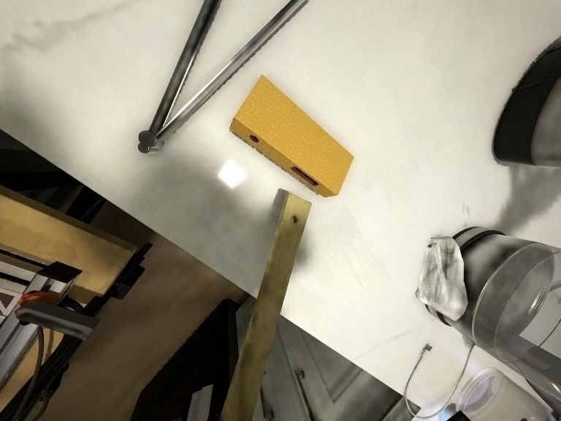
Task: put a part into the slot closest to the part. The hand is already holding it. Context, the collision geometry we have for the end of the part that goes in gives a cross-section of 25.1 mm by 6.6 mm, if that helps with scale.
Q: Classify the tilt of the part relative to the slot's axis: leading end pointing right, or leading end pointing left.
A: left
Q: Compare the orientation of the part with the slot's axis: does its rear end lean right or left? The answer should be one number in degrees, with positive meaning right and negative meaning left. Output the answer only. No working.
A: 9
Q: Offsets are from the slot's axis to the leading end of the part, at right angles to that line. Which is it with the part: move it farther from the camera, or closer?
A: Move it closer to the camera, 4.3 mm.
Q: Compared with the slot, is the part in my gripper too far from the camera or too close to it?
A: It's too far from the camera.
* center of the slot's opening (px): (304, 176)
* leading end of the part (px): (299, 198)
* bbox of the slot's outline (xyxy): [290, 166, 318, 185]
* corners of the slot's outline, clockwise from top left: (290, 169), (295, 166), (318, 183), (313, 185)
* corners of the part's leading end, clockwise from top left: (286, 192), (289, 191), (312, 203), (308, 204)
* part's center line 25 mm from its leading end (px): (292, 224)
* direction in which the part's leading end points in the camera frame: [0.28, -0.92, 0.27]
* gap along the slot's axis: 18.7 mm
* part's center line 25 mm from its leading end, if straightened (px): (287, 223)
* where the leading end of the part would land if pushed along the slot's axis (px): (308, 180)
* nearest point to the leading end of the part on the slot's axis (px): (296, 194)
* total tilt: 9°
